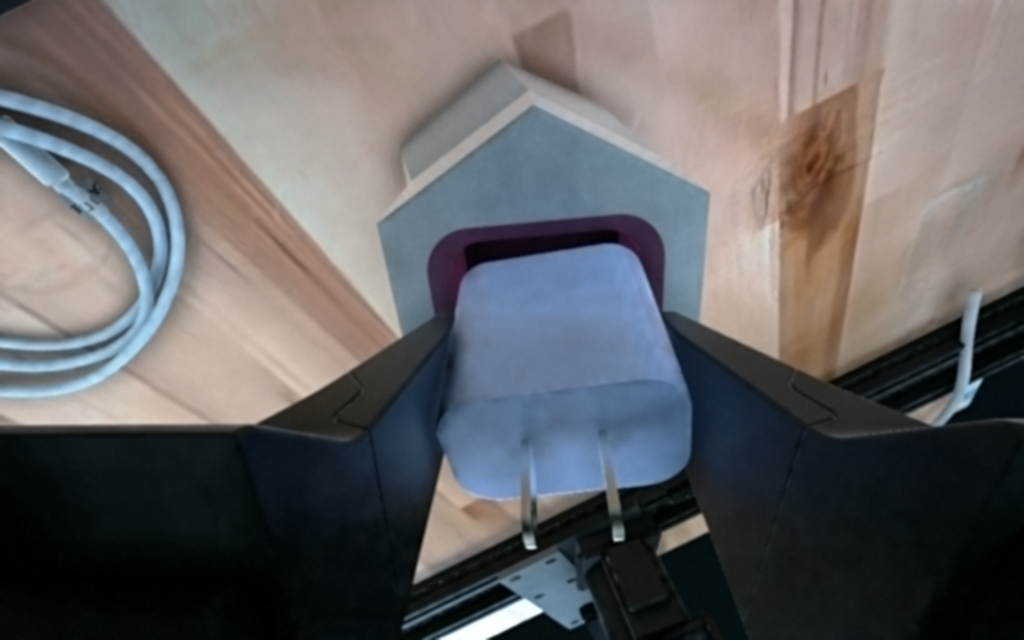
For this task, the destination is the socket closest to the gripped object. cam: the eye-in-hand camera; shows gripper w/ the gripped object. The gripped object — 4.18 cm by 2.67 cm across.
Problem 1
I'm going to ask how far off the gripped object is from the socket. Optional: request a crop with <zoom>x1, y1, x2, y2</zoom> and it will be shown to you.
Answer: <zoom>260, 110, 790, 640</zoom>
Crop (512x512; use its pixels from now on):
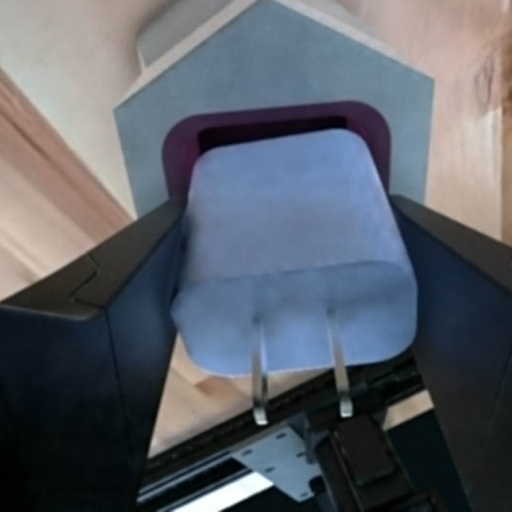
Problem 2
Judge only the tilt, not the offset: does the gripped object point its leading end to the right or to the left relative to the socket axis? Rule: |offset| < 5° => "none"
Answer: none
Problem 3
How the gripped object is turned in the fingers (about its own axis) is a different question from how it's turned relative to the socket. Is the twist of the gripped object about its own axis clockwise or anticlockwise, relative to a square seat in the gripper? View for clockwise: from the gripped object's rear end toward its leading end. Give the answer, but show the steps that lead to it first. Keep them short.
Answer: Across its leading end, its midline runs from (199, 197) to (369, 172)
Square in the fingers, that would run from (197, 186) to (368, 185)
So it's rolled about 10° anticlockwise
So: anticlockwise
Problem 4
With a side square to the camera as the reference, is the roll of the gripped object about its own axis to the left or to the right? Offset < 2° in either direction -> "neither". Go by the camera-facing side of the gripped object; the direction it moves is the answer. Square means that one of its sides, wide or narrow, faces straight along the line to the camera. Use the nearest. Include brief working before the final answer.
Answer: Across its leading end, its midline runs from (199, 197) to (369, 172)
Square to the camera, that would run from (198, 193) to (369, 177)
So it's rolled about 4° to the left
So: left
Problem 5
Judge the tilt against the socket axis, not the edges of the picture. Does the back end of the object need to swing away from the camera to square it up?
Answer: No
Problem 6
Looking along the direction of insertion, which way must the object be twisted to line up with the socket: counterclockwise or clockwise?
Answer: clockwise
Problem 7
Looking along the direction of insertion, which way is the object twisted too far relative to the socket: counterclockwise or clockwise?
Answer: counterclockwise
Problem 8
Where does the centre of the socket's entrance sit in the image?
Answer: (277, 180)
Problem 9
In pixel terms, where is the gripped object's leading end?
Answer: (282, 185)
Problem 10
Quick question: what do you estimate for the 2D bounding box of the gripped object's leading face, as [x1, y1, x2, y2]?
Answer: [193, 128, 369, 234]
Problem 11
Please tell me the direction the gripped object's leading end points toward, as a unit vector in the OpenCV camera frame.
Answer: [0.01, -0.60, 0.80]
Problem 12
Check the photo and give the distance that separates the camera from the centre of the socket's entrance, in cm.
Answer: 12.5 cm
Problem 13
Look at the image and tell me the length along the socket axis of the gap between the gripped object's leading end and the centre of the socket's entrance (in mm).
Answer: 3.7 mm
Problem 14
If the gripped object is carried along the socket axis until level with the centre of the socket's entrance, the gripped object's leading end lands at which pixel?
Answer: (281, 179)
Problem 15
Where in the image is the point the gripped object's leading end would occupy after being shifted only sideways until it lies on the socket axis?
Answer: (278, 186)
